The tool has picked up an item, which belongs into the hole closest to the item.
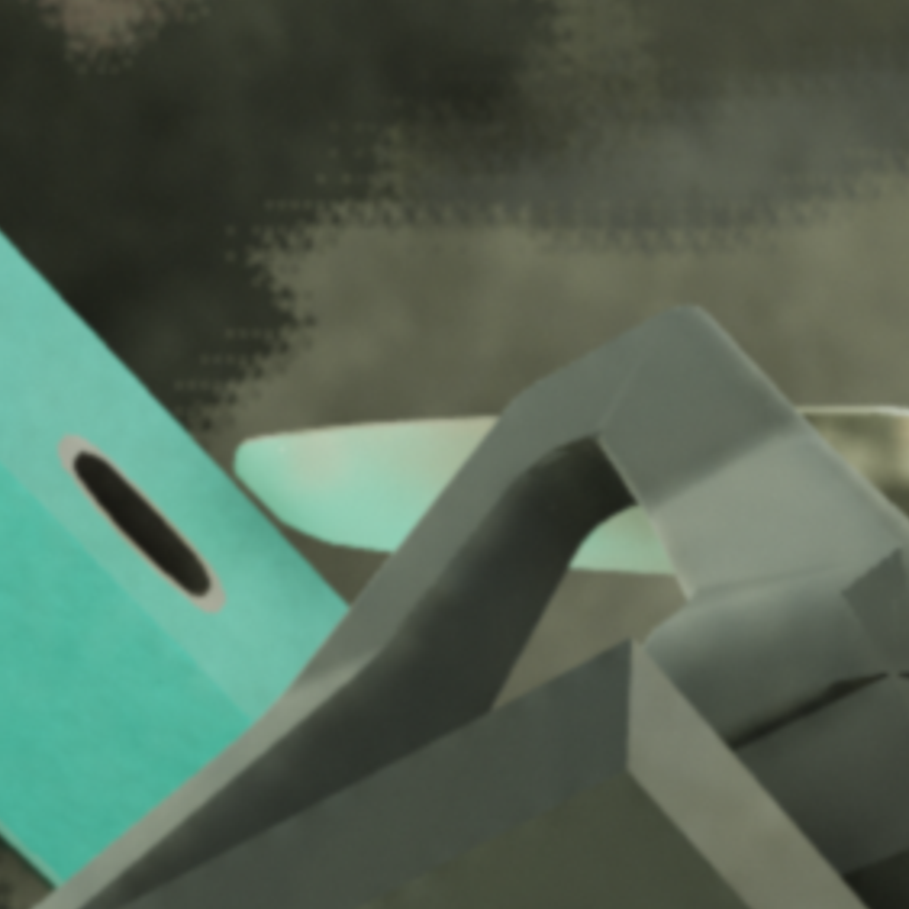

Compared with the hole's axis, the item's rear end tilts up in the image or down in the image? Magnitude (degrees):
7° down

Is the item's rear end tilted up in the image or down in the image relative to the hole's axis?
down
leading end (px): x=260, y=494
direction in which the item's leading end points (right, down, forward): [-0.58, 0.07, 0.81]

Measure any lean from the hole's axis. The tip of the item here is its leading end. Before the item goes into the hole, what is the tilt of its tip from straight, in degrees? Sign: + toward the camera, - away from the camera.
-14°

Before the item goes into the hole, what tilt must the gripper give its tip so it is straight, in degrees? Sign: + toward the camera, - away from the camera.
+14°
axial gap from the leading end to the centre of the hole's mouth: 3 mm
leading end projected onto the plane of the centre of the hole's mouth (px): x=235, y=501

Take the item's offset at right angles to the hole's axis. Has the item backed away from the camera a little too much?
Yes

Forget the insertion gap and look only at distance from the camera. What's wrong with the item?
Too far from the camera.
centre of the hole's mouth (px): x=143, y=525
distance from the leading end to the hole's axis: 10 mm
